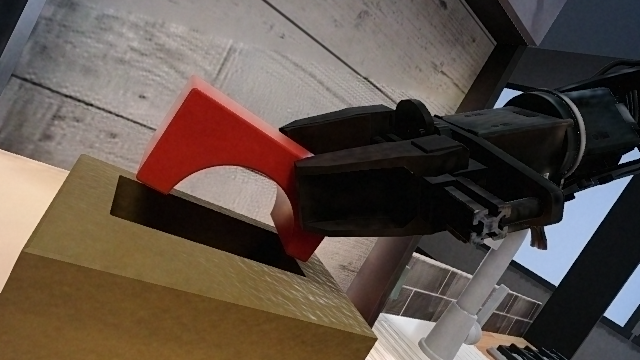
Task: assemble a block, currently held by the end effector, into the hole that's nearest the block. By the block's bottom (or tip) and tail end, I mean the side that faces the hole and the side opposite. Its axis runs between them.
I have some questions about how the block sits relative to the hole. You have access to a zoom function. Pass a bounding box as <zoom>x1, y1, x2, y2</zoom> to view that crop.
<zoom>40, 0, 390, 350</zoom>
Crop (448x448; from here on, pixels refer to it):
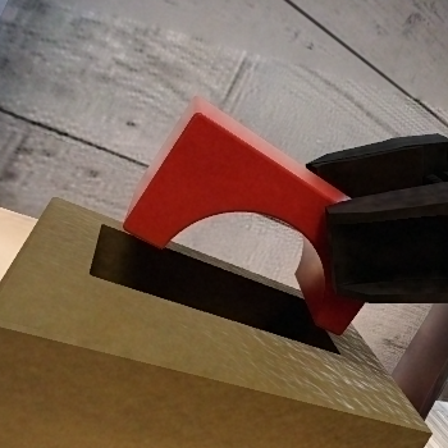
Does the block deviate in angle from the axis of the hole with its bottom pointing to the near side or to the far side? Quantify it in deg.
2° to the far side
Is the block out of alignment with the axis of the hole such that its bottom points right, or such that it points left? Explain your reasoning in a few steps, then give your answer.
Bottom at [238, 264]
30 mm back along its center line: [303, 172]
If it were straight, that would be at [292, 165]
The difference has a component of 13.0 px right
At about 3.96 px/mm, that's 13.0 / 3.96 = 3.3 mm
Its tail end leans asin(3.3 / 30) = 6° that way, so its bottom points left
Answer: Left
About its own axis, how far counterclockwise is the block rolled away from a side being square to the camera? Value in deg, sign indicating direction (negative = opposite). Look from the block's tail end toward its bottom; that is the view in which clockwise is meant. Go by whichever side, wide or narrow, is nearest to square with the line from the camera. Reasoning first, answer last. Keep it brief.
Across its bottom, its midline runs from [127, 207] to [327, 310]
Square to the camera, that would run from [137, 198] to [331, 326]
So it's rolled about 19° counterclockwise
Answer: +19
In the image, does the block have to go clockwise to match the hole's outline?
No.
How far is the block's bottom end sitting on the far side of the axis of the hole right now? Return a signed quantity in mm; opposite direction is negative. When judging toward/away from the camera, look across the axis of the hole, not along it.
-0.2
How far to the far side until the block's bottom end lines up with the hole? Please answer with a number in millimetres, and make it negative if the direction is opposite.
+0.2
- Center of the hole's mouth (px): [223, 290]
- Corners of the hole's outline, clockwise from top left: [101, 223], [306, 300], [341, 355], [88, 274]
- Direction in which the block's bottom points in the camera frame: [-0.59, 0.80, 0.13]
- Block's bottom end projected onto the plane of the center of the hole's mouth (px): [224, 291]
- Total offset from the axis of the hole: 0.3 mm
